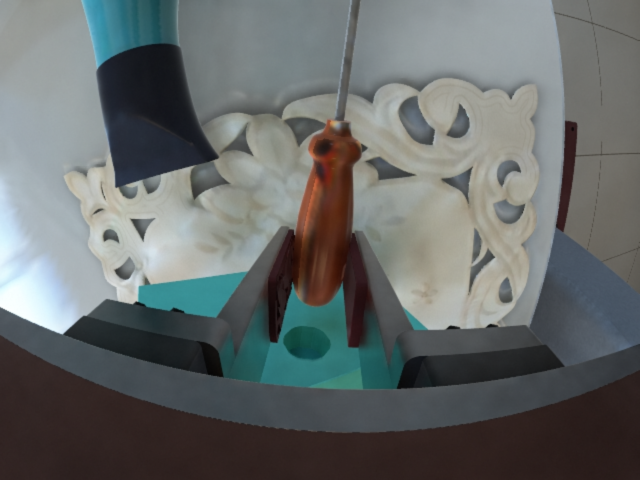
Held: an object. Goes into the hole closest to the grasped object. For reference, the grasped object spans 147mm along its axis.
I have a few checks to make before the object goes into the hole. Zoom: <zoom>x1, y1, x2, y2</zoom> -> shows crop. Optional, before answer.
<zoom>160, 110, 460, 410</zoom>
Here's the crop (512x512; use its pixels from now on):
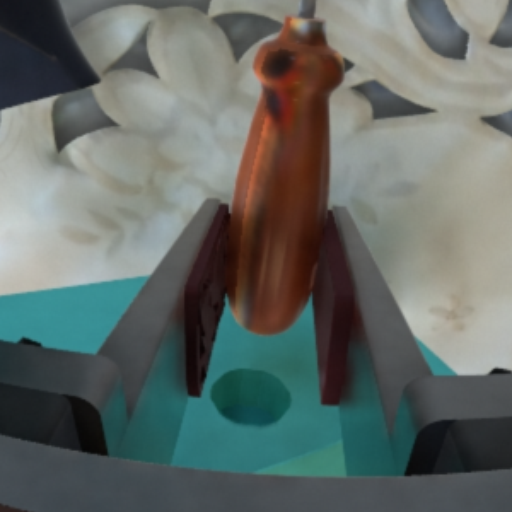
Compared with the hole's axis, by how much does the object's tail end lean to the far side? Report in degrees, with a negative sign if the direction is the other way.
-4.5
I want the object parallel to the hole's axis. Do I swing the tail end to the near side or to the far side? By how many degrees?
Far side, 4.5°
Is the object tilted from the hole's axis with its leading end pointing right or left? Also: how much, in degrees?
Right, 0.7°
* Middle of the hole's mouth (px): [250, 395]
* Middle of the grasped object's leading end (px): [263, 322]
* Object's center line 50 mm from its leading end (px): [291, 121]
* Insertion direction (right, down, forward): [-0.14, 0.89, 0.43]
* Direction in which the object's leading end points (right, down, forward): [-0.12, 0.86, 0.50]
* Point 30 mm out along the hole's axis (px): [265, 307]
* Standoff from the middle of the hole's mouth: 26 mm
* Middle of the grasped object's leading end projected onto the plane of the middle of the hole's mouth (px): [251, 395]
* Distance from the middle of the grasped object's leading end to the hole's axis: 0 mm
